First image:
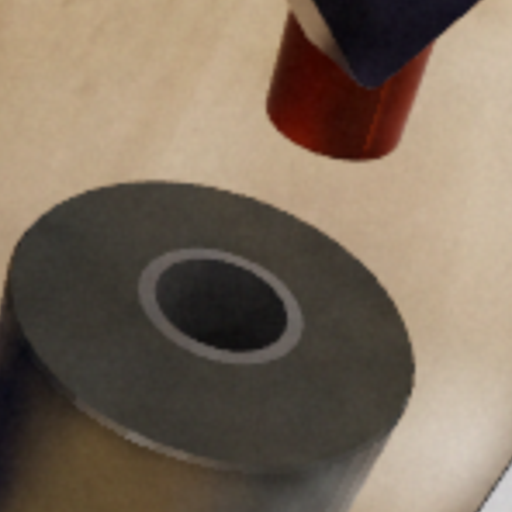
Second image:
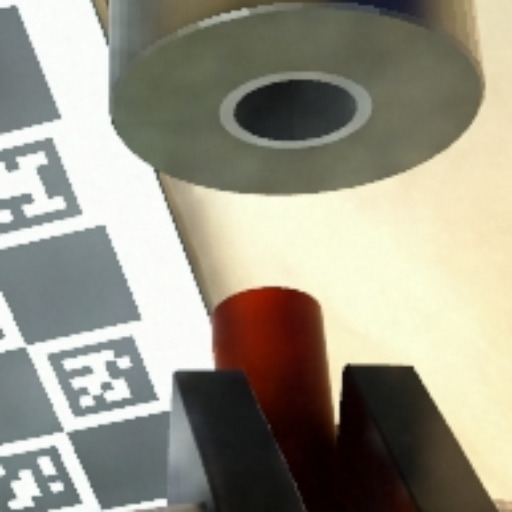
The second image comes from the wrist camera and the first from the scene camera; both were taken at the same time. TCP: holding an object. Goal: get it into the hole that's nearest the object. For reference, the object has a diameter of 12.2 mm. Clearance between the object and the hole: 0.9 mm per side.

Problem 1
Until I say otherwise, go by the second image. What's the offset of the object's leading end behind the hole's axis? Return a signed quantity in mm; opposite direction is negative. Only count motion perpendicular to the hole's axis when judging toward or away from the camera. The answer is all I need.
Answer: 0
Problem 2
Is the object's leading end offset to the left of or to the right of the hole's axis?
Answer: Left
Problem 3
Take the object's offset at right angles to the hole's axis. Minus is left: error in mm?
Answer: -4 mm
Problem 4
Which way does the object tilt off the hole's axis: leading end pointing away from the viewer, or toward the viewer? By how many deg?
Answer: 3.8° away
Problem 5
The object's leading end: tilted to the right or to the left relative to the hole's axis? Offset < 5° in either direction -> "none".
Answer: none
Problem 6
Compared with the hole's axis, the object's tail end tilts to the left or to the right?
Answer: Right
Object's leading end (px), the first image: (331, 125)
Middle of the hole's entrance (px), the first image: (222, 302)
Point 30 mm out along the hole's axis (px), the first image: (317, 45)
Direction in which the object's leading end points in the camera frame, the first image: [-0.24, 0.78, 0.58]
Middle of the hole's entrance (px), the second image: (295, 111)
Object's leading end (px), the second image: (265, 310)
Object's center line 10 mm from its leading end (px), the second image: (273, 394)
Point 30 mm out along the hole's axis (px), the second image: (309, 354)
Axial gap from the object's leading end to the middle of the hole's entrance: 25 mm
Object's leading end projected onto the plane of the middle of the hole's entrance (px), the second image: (256, 113)
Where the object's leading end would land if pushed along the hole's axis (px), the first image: (250, 330)
